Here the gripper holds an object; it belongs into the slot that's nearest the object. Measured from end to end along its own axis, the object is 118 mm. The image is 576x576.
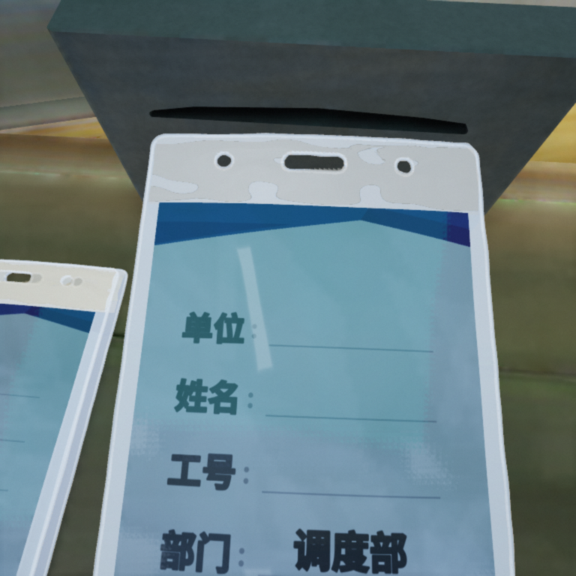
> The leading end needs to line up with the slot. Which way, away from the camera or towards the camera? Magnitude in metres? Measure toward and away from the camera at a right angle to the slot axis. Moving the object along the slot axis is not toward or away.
away, 0.0002 m
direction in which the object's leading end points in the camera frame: [0.04, -0.97, 0.23]
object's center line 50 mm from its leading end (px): (309, 361)
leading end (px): (314, 137)
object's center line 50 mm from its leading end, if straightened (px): (302, 352)
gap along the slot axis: 0.0064 m
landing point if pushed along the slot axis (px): (315, 116)
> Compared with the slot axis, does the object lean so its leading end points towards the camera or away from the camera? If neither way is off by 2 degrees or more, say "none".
towards
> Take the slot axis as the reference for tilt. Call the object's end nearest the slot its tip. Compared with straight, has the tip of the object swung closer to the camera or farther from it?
closer
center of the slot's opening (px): (307, 116)
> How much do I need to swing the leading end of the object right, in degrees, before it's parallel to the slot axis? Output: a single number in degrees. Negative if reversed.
+2
